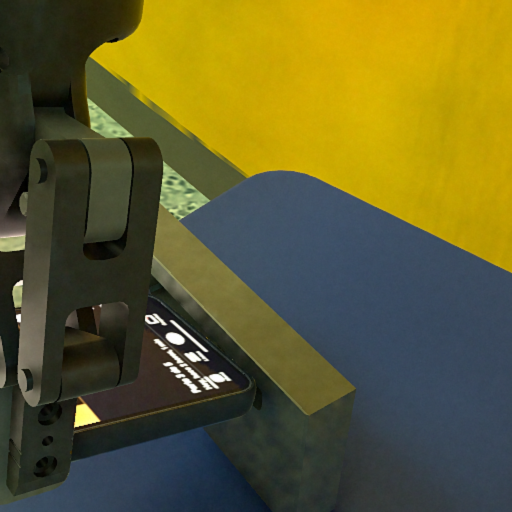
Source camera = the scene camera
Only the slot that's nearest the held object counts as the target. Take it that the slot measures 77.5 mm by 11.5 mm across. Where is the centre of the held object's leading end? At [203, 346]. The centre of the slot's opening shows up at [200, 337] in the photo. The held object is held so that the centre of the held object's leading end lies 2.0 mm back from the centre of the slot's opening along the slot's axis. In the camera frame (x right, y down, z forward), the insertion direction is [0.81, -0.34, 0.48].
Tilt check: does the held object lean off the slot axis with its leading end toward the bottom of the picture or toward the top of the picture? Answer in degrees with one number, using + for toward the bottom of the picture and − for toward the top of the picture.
12

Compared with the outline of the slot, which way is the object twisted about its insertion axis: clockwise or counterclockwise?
It's twisted counterclockwise.

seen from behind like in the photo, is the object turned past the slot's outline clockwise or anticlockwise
anticlockwise

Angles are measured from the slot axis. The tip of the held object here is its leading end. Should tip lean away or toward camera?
toward

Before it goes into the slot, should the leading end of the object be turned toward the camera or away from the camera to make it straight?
toward

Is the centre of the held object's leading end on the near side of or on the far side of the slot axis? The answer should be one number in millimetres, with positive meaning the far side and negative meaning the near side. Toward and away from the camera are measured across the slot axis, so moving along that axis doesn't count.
-3.9

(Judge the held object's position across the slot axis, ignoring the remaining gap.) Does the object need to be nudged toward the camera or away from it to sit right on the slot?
Away from it
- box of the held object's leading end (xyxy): [157, 296, 258, 401]
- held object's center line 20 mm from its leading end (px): [157, 355]
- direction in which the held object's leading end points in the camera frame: [0.78, -0.09, 0.62]
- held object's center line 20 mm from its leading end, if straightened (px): [156, 368]
